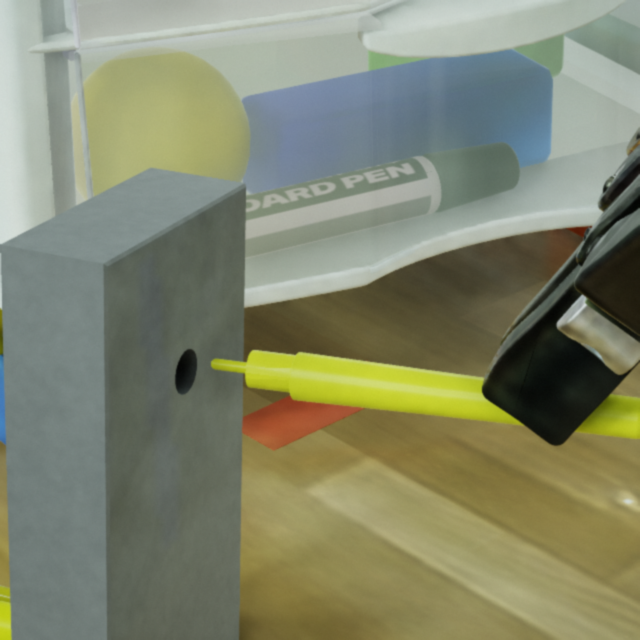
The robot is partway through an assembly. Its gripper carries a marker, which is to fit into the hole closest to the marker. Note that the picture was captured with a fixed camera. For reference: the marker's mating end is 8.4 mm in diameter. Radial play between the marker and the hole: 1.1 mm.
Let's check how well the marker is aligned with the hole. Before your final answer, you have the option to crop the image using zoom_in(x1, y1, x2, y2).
zoom_in(100, 270, 350, 520)
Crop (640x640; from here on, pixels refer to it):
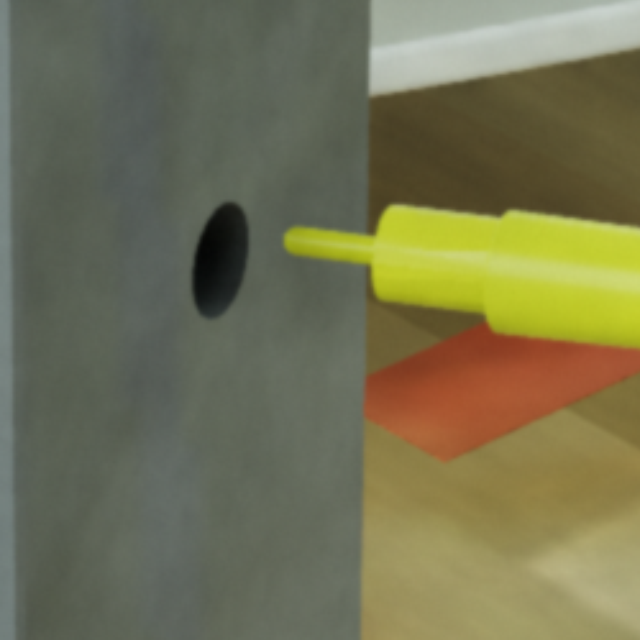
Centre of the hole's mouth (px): (220, 260)
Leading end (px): (284, 239)
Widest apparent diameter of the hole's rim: 120 px
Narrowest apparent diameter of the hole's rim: 52 px
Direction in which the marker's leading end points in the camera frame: [-0.96, -0.11, 0.27]
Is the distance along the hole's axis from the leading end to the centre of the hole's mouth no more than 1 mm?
No
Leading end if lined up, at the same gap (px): (290, 275)
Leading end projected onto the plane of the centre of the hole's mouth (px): (213, 225)
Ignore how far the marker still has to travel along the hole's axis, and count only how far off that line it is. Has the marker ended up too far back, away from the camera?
No
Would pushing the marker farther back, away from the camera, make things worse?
No
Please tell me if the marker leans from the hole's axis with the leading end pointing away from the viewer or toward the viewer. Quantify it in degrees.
6° toward
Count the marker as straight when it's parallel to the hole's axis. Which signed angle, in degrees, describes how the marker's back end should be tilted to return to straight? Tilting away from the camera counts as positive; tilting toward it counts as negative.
-6°
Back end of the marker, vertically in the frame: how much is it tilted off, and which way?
4°, up
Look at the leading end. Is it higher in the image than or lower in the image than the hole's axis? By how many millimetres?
3.0 mm higher
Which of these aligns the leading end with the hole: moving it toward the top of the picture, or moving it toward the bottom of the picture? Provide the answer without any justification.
Down
